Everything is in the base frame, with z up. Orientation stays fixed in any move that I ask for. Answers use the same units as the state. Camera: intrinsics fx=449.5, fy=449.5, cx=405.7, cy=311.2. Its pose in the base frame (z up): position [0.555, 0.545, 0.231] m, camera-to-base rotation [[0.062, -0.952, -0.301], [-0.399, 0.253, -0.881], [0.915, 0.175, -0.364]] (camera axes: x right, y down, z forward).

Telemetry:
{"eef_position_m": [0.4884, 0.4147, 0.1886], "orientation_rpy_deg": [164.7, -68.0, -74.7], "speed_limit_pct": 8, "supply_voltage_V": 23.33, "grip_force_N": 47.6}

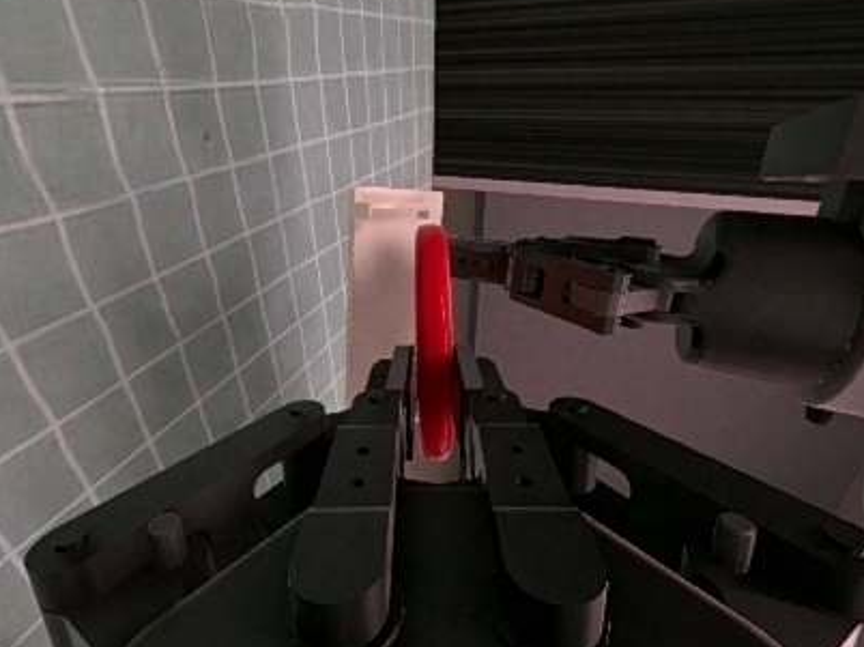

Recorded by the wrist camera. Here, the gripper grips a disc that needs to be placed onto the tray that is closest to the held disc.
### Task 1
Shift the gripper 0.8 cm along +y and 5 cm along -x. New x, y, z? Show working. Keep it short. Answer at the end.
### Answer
Now at [0.4884, 0.4147, 0.1886]
Move by [-0.0500, 0.0080, 0.0000]
x: 0.4884 - 0.0500 = 0.4384
y: 0.4147 + 0.0080 = 0.4227
z: 0.1886 + 0.0000 = 0.1886
Final answer: [0.4384, 0.4227, 0.1886]
